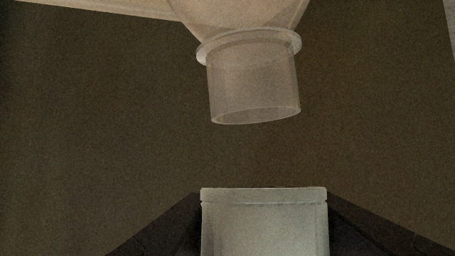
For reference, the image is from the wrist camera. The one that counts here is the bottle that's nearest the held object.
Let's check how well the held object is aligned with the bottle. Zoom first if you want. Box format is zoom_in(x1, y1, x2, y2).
zoom_in(70, 6, 320, 256)
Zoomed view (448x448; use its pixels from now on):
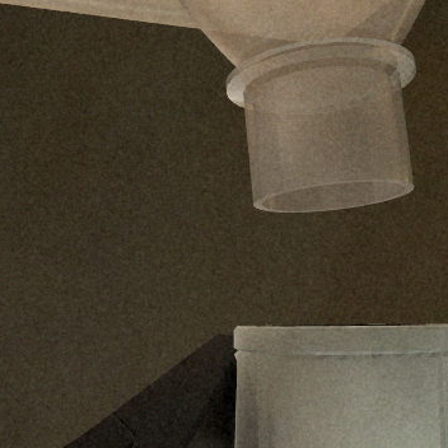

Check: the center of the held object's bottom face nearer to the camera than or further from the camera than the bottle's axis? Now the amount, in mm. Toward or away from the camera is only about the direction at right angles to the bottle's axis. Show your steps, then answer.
Leading end at [345, 325], bottle at [333, 198]
Gap along the axis ≈ 19.4 mm
Pushed straight on, it lands at [331, 194]
Its miss has a component of 3.4 px nearer to the camera
Scale that way ≈ 1.16 px/mm
Offset = 3.4 / 1.16 = 2.9 mm
Answer: nearer, 2.9 mm

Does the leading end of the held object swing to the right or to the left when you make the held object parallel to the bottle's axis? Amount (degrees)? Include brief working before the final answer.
Leading end at [345, 325]
10 mm back along its center line: [346, 395]
If it were straight, that would be at [352, 395]
The difference has a component of 5.9 px to the left
At about 6.97 px/mm, that's 5.9 / 6.97 = 0.8 mm
Its tail end leans asin(0.8 / 10) = 5° that way, so its leading end points to the right
Answer: left, 5 degrees

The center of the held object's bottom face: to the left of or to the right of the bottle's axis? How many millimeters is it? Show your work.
Leading end at [345, 325], bottle at [333, 198]
Gap along the axis ≈ 19.4 mm
Pushed straight on, it lands at [331, 194]
Its miss has a component of 1.9 px to the left
Scale that way ≈ 6.57 px/mm
Offset = 1.9 / 6.57 = 0.3 mm
Answer: left, 0.3 mm

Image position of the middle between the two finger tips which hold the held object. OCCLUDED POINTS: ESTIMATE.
[326, 363]

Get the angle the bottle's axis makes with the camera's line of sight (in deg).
80 degrees

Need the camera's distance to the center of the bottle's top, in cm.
10.3 cm

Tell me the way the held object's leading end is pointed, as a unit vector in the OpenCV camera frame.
[-0.01, -0.99, 0.15]
